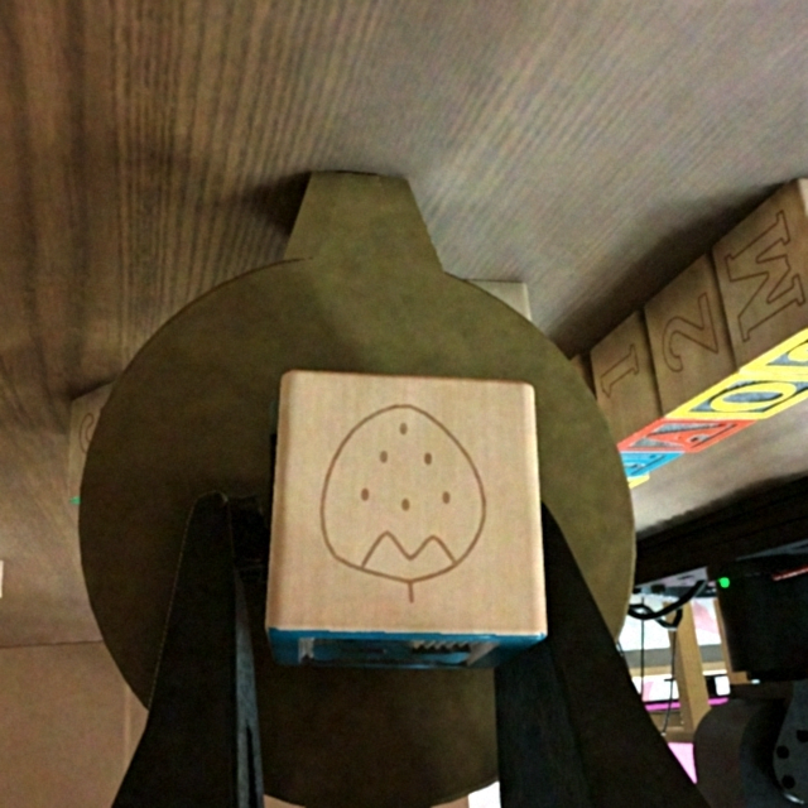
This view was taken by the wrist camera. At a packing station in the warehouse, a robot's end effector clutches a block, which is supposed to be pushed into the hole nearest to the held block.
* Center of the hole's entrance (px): (378, 504)
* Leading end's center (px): (386, 557)
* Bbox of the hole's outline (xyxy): [269, 400, 490, 617]
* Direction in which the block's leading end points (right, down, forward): [-0.11, 0.39, 0.92]
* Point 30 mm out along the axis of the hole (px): (431, 450)
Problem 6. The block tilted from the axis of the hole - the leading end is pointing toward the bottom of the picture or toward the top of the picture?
Down
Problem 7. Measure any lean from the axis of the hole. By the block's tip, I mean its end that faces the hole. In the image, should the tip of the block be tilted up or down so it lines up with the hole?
up
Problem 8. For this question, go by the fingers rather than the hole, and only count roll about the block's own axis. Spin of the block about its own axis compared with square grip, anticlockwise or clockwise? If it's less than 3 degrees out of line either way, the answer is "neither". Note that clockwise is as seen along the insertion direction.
neither
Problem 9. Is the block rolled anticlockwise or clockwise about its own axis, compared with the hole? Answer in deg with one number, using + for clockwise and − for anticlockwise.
4
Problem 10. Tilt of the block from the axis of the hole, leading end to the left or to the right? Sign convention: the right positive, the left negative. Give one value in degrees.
8
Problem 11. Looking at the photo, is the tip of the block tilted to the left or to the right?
To the right.
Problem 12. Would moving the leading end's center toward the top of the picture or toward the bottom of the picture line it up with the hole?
Up
